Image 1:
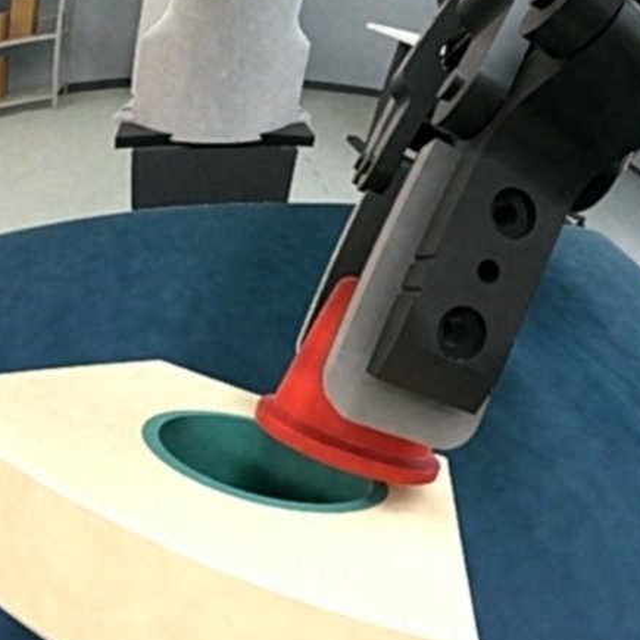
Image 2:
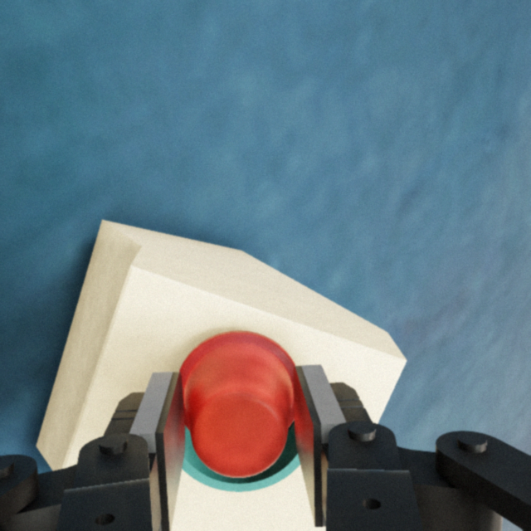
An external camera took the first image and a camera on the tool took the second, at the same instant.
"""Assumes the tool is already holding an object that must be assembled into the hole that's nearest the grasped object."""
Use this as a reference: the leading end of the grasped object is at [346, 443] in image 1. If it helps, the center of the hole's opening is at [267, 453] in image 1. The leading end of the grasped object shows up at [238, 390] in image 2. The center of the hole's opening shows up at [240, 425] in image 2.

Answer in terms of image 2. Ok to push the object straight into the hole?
No. Swing the object's tail end 3° further from the camera, pivoting on its leading end. Shift the object 13 mm further from the camera. Then push it straight in.
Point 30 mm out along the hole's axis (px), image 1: [318, 277]
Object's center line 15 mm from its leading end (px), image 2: [239, 414]
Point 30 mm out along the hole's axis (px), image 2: [242, 489]
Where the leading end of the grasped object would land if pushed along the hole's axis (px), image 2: [238, 382]
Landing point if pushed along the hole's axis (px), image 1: [338, 468]
